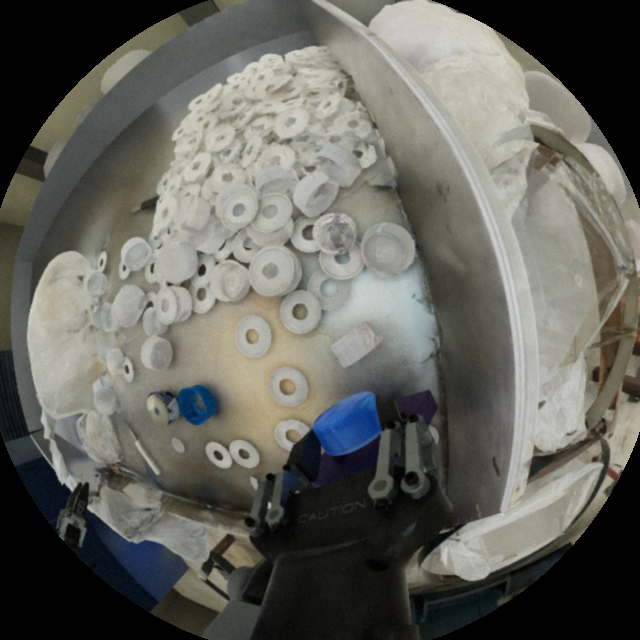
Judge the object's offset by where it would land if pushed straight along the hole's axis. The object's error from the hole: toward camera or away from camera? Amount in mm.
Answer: Toward camera, 19.2 mm.
